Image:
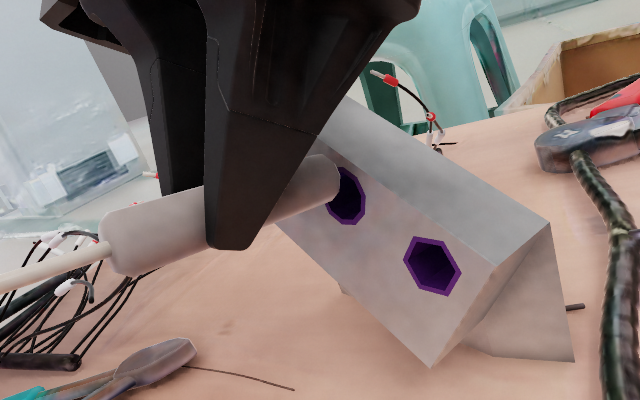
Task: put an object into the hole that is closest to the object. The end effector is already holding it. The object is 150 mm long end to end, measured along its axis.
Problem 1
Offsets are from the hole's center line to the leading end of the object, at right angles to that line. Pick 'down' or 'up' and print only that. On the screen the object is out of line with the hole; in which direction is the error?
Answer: up
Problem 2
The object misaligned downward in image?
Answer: No
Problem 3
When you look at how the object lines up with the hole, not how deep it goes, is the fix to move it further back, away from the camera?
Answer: Yes
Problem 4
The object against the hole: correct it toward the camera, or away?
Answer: away
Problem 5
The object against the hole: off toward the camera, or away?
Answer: toward the camera
